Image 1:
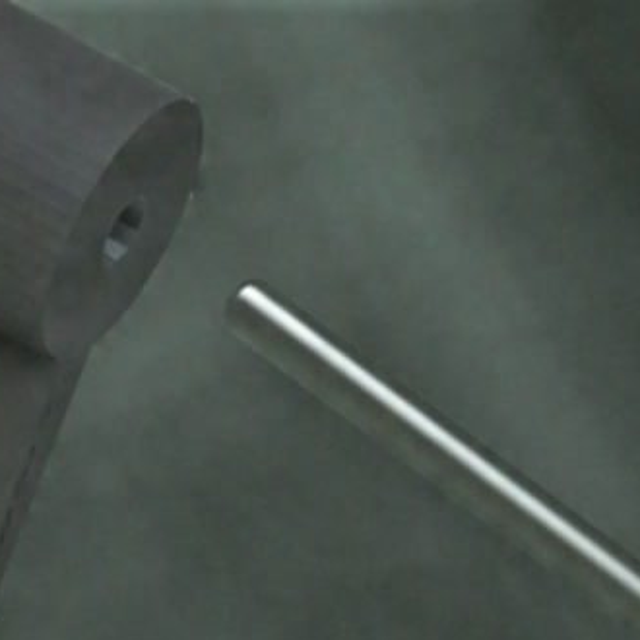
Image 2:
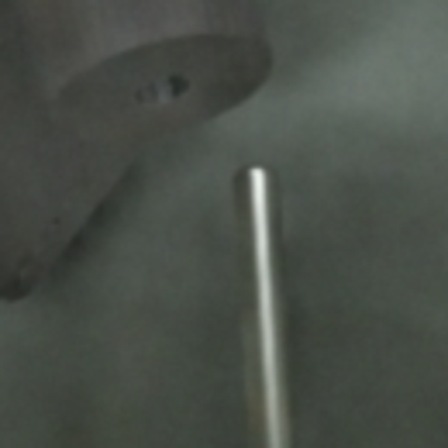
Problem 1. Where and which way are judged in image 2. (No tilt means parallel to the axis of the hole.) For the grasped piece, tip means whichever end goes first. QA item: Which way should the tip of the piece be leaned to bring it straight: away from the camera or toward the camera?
The tip should be leaned 3.5° toward the camera.
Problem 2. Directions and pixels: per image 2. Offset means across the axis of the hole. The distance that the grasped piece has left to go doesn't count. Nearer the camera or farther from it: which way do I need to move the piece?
Nearer the camera.
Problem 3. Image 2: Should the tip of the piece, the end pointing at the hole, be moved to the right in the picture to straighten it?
No
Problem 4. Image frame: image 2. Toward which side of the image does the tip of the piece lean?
Right
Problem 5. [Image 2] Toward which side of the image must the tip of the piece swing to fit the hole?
Left
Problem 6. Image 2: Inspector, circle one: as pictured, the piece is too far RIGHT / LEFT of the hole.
Right
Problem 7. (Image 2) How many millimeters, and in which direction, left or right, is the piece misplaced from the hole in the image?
6 mm, right
